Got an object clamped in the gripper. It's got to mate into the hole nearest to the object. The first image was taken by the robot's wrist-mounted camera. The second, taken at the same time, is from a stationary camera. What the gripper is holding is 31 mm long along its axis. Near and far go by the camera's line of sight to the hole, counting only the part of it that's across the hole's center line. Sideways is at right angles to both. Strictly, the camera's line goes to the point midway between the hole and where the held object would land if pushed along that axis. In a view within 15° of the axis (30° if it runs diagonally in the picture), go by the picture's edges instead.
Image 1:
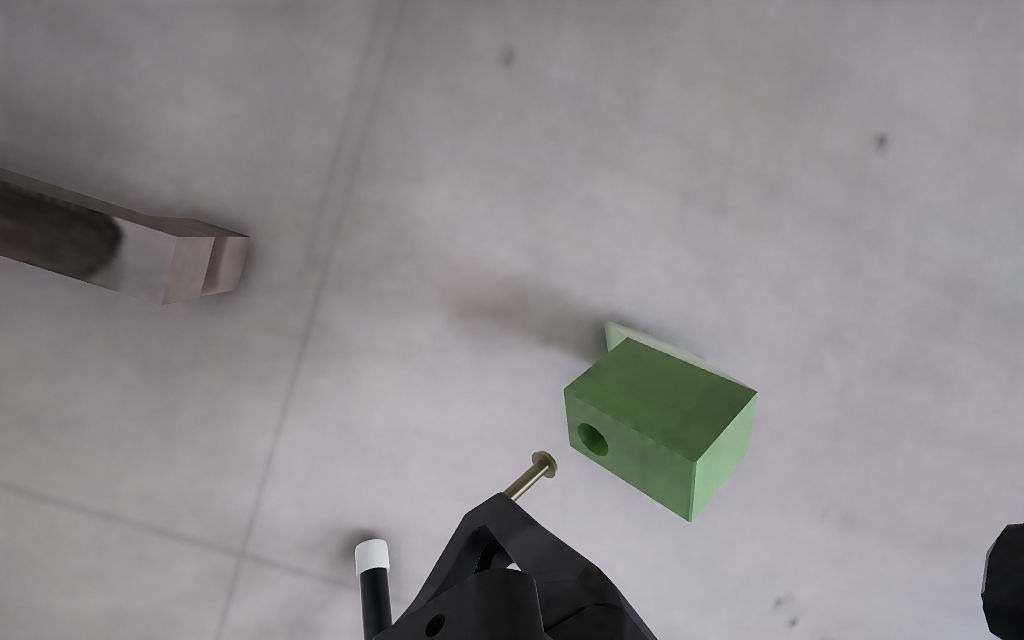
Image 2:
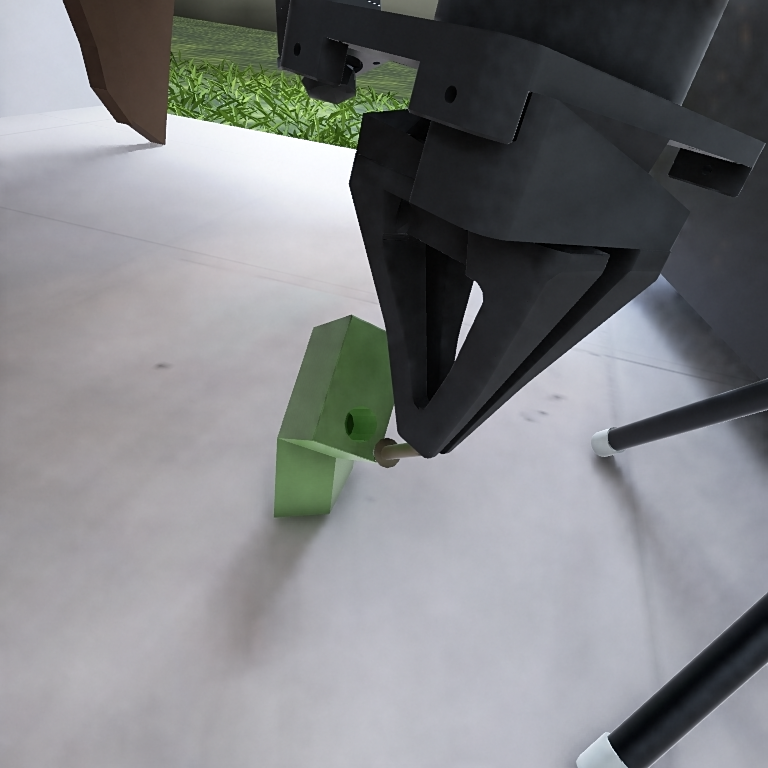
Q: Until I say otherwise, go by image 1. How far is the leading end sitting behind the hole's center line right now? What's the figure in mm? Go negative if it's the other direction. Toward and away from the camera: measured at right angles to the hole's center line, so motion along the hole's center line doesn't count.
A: 9.0
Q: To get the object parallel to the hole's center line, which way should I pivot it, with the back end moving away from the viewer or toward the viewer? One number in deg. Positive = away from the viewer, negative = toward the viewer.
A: 8
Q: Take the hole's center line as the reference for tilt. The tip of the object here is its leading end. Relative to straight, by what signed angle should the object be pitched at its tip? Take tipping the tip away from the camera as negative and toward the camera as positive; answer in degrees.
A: +8°
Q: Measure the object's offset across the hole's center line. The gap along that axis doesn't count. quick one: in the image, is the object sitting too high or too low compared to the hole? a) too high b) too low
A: a
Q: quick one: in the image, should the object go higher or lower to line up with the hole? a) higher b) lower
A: b
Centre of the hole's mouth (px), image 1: [592, 439]
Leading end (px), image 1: [548, 460]
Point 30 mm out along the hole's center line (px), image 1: [529, 497]
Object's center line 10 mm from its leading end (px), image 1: [529, 477]
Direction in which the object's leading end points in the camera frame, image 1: [0.67, -0.41, 0.62]
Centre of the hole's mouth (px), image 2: [361, 424]
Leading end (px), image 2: [383, 453]
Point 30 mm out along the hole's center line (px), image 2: [405, 424]
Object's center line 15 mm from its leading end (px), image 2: [403, 450]
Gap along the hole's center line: 12.8 mm
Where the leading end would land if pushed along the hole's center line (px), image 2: [365, 451]
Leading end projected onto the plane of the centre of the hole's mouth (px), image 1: [573, 437]
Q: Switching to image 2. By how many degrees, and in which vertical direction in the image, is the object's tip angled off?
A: 6° down
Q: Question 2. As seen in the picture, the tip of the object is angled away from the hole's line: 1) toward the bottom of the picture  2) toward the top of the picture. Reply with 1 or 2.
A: 1
